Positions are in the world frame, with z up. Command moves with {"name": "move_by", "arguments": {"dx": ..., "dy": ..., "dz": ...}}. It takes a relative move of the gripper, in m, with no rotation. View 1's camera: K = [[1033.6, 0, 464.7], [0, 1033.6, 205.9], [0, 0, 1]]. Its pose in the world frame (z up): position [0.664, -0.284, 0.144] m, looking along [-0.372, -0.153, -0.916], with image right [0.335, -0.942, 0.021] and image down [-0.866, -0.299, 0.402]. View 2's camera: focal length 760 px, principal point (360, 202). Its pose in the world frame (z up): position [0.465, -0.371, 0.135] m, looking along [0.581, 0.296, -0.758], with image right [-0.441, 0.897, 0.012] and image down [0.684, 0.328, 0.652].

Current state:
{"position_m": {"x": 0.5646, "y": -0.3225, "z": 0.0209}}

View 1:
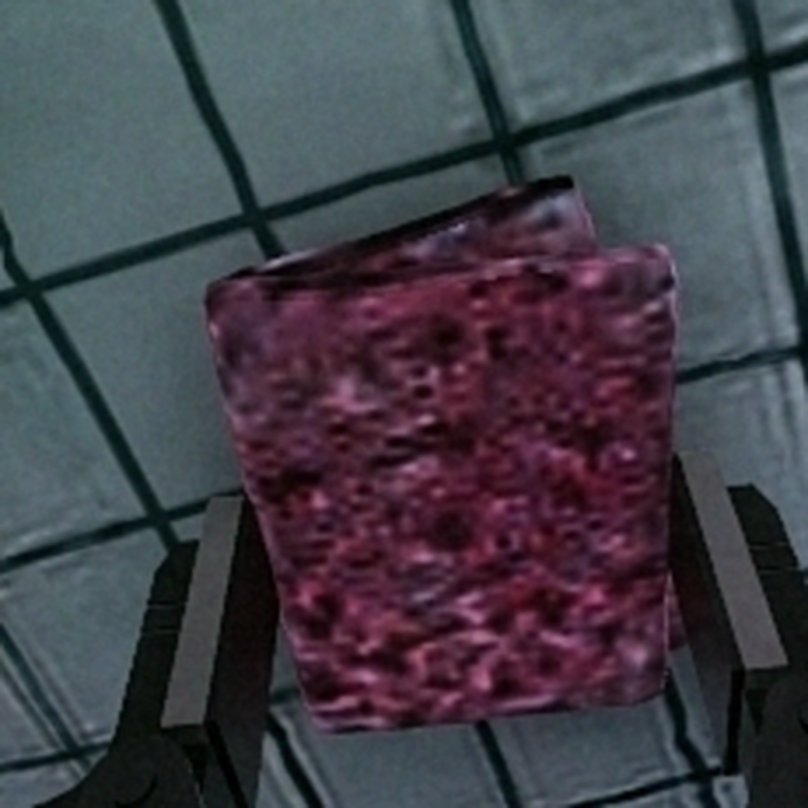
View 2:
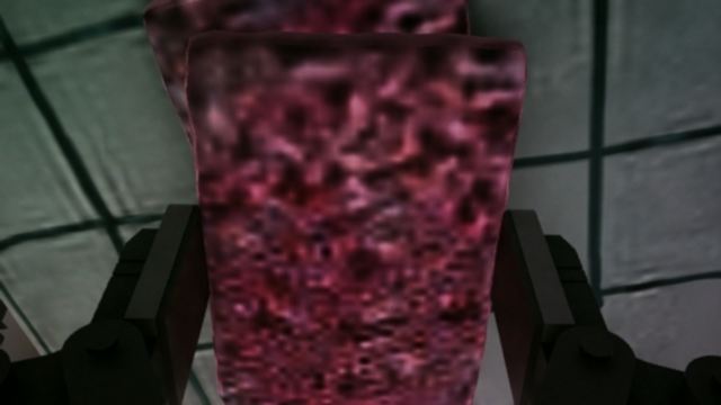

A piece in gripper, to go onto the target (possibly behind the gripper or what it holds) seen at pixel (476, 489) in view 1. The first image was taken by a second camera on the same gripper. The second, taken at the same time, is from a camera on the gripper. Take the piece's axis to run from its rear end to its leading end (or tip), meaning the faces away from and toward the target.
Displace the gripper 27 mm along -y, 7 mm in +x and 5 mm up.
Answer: {"name": "move_by", "arguments": {"dx": 0.0070, "dy": -0.0270, "dz": 0.0050}}

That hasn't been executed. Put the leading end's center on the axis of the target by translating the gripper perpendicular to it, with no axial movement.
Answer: {"name": "move_by", "arguments": {"dx": -0.0052, "dy": -0.0037, "dz": 0.0000}}
